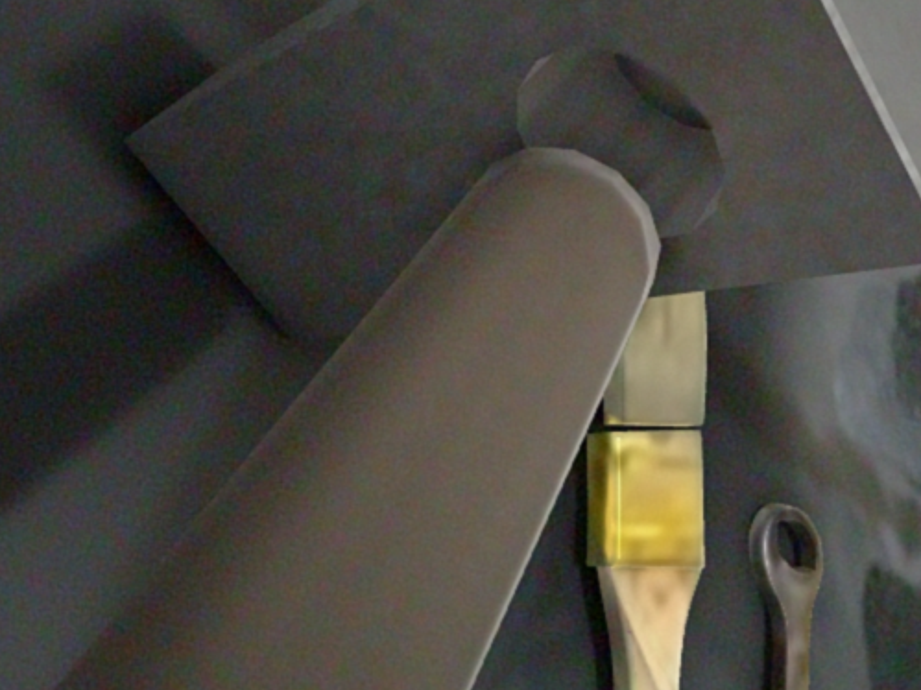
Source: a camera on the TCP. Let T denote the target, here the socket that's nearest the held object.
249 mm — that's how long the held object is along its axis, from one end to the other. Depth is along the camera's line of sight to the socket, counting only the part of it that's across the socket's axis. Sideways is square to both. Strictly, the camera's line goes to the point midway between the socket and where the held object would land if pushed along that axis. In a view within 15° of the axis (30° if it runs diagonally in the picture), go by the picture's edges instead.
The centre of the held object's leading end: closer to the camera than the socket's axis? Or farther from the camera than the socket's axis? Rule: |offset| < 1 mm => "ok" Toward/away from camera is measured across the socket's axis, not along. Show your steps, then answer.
Leading end at (562, 234), socket at (614, 148)
Gap along the axis ≈ 3.2 mm
Pushed straight in, it lands at (574, 219)
Its miss has a component of 80.7 px farther from the camera
Scale that way ≈ 5.34 px/mm
Offset = 80.7 / 5.34 = 15.1 mm
Answer: Farther

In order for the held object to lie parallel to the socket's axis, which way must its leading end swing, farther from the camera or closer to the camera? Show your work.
If it were straight, the held object would be seen about 52° from end-on
It's seen about 39° from end-on
Its rear end leans 52 - 39 = 13° closer to the camera, so its leading end points farther from the camera
Answer: Closer

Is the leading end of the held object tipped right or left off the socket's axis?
Left
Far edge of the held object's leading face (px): (518, 294)
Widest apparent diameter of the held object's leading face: 198 px
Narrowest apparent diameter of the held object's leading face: 155 px
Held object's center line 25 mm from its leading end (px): (491, 359)
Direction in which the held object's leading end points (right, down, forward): [0.34, -0.53, 0.78]
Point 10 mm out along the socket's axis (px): (574, 199)
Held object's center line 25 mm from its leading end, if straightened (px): (455, 372)
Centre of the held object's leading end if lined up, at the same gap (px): (602, 164)
